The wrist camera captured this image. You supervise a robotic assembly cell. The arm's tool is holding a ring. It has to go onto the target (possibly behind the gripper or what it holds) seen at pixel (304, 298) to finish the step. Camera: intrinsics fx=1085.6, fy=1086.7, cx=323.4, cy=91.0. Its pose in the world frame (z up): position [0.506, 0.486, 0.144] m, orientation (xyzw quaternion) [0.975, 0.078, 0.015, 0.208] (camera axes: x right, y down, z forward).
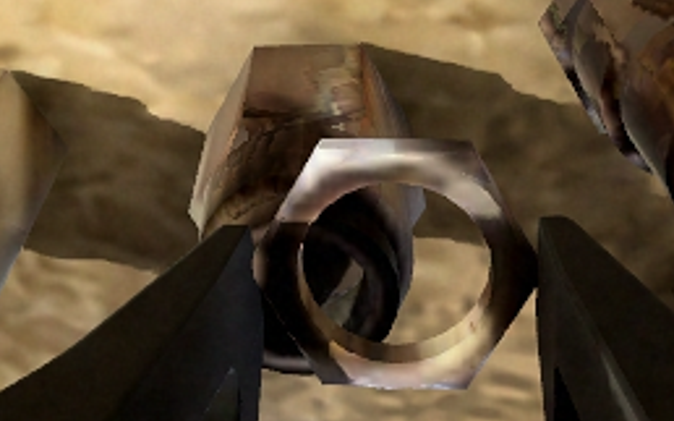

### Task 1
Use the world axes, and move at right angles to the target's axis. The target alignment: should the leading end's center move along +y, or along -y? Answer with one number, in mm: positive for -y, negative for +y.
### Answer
11

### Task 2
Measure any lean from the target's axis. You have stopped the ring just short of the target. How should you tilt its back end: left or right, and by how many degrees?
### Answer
Right, 4°

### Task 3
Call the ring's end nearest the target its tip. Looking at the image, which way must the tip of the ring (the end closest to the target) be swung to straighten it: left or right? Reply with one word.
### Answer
left

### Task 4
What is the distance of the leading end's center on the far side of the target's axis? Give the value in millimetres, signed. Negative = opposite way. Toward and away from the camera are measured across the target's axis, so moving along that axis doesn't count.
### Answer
-9

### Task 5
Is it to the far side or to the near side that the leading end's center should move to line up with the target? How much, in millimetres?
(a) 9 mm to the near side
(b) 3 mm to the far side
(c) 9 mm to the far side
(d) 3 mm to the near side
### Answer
c

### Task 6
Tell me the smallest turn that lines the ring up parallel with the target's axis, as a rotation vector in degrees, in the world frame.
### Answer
[8, 6, 0]

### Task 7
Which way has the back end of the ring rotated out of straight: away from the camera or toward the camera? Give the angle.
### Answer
Toward the camera, 9°

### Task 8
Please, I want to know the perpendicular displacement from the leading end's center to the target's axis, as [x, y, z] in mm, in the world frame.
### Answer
[-7.8, -10.7, 0.0]

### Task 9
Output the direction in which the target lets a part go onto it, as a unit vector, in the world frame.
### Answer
[0.00, 0.00, -1.00]
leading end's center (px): (395, 258)
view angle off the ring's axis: 24°
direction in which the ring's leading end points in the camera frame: [0.08, -0.26, 0.96]
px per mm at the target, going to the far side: 7.6
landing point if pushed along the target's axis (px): (391, 225)
